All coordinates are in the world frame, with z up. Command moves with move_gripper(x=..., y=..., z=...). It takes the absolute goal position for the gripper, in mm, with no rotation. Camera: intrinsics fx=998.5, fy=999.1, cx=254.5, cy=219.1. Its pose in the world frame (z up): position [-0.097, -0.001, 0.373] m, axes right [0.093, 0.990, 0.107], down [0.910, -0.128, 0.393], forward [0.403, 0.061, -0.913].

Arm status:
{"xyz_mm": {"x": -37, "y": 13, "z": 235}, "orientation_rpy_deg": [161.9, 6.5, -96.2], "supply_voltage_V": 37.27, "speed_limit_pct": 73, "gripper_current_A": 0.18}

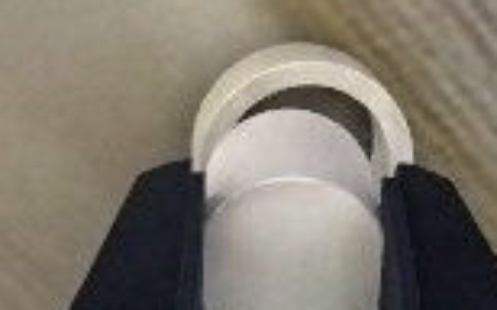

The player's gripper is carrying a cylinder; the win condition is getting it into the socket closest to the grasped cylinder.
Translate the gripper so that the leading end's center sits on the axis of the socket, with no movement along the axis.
move_gripper(x=-34, y=19, z=235)
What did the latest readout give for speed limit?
73%
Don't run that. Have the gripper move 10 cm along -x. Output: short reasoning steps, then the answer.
Now at {"x": -37, "y": 13, "z": 235}
Move by {"x": -100, "y": 0, "z": 0}
x: -37 - 100 = -137
y: 13 + 0 = 13
z: 235 + 0 = 235
Final answer: move_gripper(x=-137, y=13, z=235)
